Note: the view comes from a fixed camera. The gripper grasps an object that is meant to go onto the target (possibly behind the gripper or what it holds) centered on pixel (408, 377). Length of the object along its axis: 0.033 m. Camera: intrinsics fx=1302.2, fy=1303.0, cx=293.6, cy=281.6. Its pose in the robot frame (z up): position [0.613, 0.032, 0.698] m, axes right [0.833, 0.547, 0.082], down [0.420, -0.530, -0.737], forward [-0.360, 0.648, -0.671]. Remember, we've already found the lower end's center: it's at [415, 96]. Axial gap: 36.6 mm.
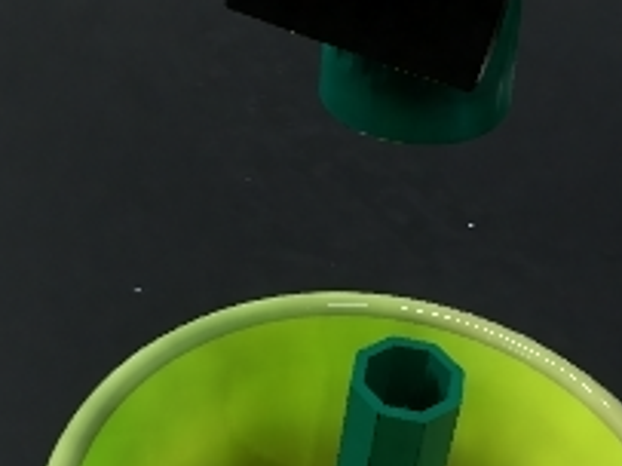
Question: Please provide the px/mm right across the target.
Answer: 9.2
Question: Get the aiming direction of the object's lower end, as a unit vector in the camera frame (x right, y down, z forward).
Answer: [-0.03, 0.78, 0.62]
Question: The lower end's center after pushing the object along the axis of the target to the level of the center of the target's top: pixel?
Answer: [367, 375]
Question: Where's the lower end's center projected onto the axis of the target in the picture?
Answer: [464, 99]
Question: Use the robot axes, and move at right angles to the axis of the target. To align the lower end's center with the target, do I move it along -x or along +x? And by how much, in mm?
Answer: +x, 4 mm
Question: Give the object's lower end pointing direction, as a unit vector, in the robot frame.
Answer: [0.08, -0.03, -1.00]
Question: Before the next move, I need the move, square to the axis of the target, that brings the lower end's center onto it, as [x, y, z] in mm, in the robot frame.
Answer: [3.7, 2.5, 0.0]
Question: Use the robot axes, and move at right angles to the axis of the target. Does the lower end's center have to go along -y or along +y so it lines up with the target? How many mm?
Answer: +y, 3 mm
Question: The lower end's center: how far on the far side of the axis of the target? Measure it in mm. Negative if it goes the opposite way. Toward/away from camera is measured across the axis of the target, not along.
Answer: -1
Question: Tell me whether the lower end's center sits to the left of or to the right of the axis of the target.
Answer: left
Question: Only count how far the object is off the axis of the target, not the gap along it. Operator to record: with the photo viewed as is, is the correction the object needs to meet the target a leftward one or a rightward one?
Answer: Rightward
